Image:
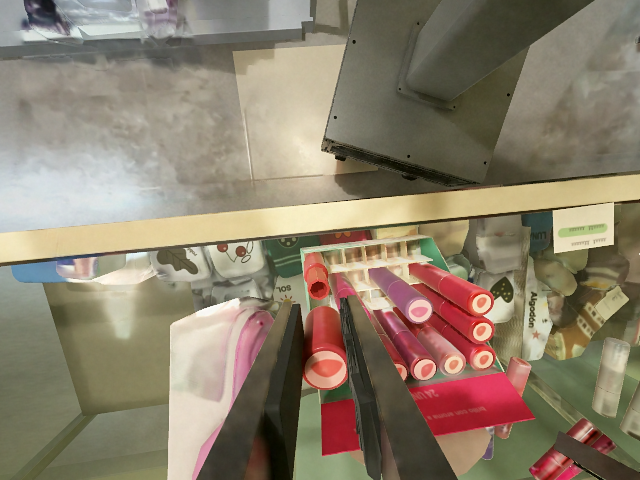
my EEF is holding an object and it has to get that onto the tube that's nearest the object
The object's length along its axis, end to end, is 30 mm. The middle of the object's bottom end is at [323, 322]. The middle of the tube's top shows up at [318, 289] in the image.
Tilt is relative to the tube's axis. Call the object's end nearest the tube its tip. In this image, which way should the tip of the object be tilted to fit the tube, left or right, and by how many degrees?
Left, 4 degrees

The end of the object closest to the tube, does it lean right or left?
It leans right.

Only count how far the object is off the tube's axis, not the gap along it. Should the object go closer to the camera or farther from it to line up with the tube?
Closer

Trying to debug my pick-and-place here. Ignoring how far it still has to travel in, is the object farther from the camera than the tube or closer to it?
Farther
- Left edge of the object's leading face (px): [305, 325]
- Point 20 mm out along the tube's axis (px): [321, 304]
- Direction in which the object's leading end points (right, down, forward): [0.00, -0.16, 0.99]
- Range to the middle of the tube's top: 13.4 cm
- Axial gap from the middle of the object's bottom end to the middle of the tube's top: 26.4 mm
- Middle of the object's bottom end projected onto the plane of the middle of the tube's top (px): [319, 299]
